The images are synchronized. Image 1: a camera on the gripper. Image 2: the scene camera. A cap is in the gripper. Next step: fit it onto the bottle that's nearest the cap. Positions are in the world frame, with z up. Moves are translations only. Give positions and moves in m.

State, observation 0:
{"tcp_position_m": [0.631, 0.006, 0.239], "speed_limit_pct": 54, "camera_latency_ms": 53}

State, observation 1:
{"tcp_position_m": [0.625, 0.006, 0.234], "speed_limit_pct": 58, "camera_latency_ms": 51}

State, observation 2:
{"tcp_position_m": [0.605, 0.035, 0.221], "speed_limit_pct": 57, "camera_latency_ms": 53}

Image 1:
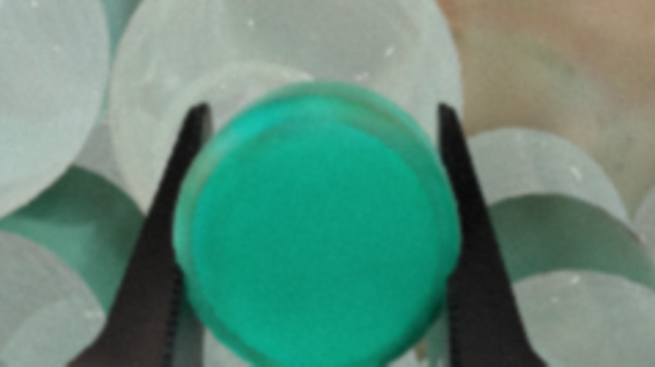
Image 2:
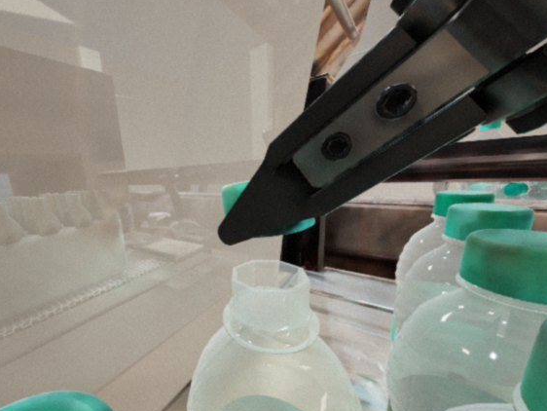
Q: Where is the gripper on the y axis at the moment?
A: 0.035
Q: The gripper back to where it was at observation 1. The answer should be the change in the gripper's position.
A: [0.020, -0.029, 0.013]
